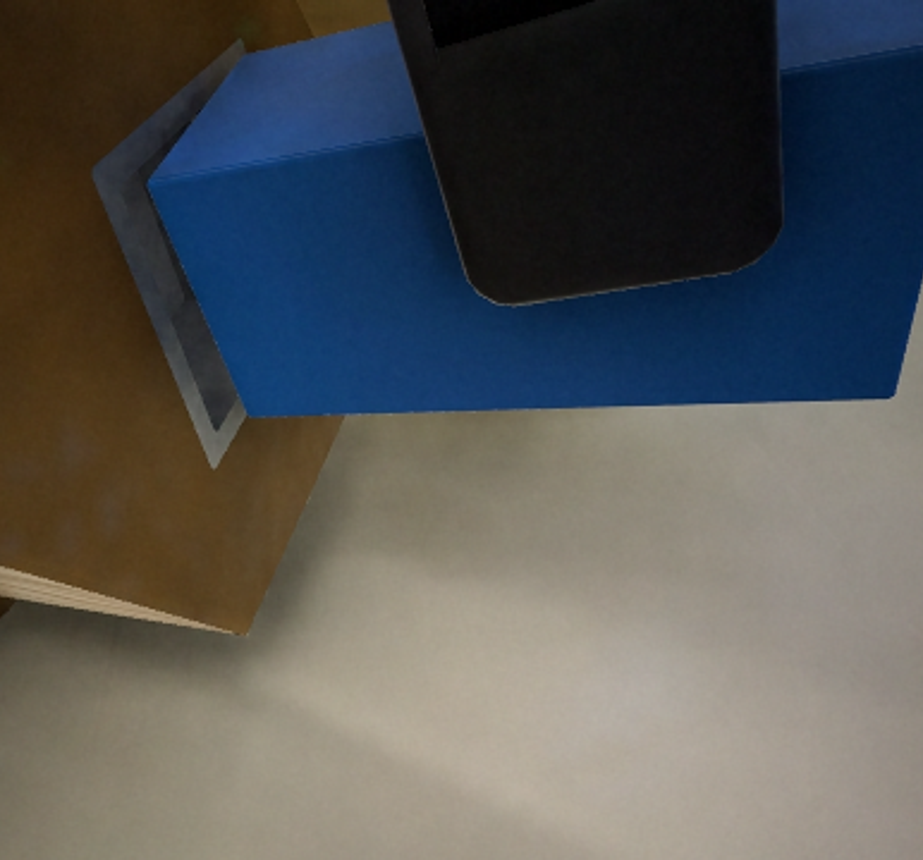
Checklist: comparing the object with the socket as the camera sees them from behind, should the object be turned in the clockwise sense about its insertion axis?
Yes
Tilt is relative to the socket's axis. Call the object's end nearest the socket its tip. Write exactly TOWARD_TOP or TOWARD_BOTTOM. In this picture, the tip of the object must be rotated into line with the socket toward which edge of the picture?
TOWARD_TOP
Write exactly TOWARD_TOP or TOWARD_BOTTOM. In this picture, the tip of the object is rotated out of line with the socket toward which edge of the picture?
TOWARD_BOTTOM
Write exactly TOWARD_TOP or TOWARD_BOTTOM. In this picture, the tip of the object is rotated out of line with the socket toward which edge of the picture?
TOWARD_BOTTOM
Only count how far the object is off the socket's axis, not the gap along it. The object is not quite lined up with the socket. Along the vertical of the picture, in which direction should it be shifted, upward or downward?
Downward
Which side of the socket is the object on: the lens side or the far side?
the lens side
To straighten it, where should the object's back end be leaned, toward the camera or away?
It should be leaned toward the camera.
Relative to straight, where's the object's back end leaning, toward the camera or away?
It's leaning away from the camera.
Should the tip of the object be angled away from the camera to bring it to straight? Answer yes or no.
yes
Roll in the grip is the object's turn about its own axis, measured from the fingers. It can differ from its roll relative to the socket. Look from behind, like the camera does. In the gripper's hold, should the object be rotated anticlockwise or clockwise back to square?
It should be rotated clockwise by 3 degrees.
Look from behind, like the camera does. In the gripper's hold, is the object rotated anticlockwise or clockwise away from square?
It's rotated anticlockwise by 3 degrees.
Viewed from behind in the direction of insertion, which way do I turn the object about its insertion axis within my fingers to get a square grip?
Clockwise
